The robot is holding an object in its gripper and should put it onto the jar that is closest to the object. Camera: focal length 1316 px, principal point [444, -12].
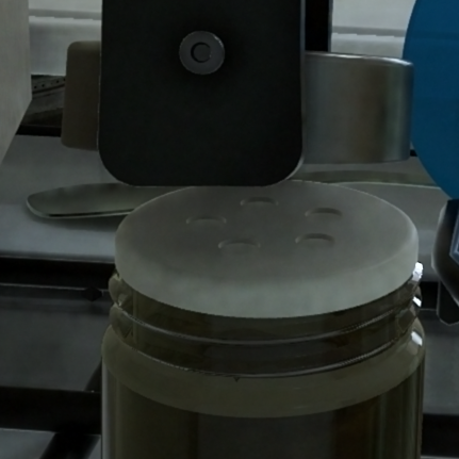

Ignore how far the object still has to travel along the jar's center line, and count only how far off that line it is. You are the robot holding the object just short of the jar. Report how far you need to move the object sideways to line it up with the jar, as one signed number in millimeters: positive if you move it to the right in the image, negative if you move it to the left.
+4.2 mm
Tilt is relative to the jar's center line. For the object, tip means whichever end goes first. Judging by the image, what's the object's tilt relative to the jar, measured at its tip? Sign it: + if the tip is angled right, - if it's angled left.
-2.1°
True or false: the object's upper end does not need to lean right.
true
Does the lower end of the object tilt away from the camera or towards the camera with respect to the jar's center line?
towards
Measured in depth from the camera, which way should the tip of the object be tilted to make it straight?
Away from the camera
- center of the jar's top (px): [269, 224]
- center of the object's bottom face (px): [238, 152]
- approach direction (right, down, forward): [-0.05, 0.98, 0.18]
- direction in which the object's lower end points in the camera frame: [-0.05, 1.00, -0.08]
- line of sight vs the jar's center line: 69.3 degrees
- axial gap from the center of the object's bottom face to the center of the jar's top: 9.7 mm
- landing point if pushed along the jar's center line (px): [236, 223]
